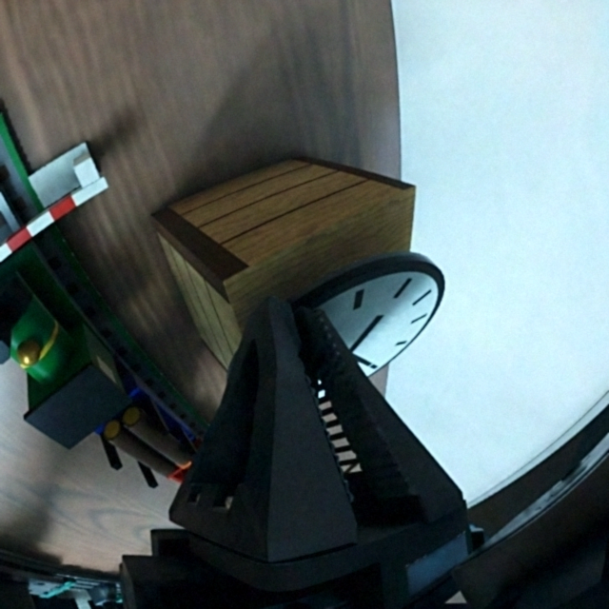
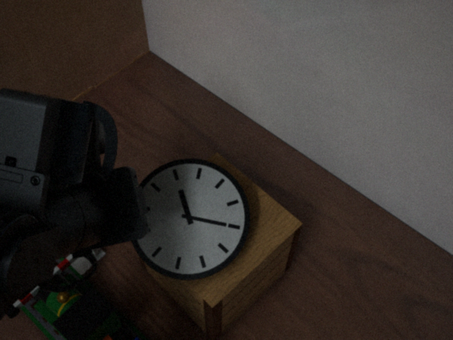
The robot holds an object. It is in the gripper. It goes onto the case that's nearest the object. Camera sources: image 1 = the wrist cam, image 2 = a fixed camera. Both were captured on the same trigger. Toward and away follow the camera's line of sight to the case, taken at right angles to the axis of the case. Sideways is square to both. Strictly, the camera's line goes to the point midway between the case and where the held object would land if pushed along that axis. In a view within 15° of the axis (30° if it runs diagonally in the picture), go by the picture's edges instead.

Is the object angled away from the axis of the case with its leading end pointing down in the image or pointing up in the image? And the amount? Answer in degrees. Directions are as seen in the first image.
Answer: up, 20 degrees
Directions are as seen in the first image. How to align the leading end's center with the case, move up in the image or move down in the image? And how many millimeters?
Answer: up, 14.4 mm
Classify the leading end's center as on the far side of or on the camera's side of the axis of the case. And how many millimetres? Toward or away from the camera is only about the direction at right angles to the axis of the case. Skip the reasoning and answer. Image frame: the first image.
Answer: camera's side, 25.6 mm
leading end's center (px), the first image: (342, 344)
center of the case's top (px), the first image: (345, 317)
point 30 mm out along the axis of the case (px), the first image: (379, 340)
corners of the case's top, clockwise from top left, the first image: (222, 281), (417, 184), (399, 333), (277, 432)
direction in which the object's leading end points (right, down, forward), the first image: [-0.44, -0.73, 0.53]
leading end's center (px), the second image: (189, 218)
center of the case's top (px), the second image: (215, 221)
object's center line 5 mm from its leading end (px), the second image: (189, 217)
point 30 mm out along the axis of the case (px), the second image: (214, 208)
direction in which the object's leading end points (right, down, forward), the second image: [0.01, 0.27, 0.96]
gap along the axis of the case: 23.2 mm
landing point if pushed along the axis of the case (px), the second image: (190, 228)
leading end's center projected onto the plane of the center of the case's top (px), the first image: (314, 323)
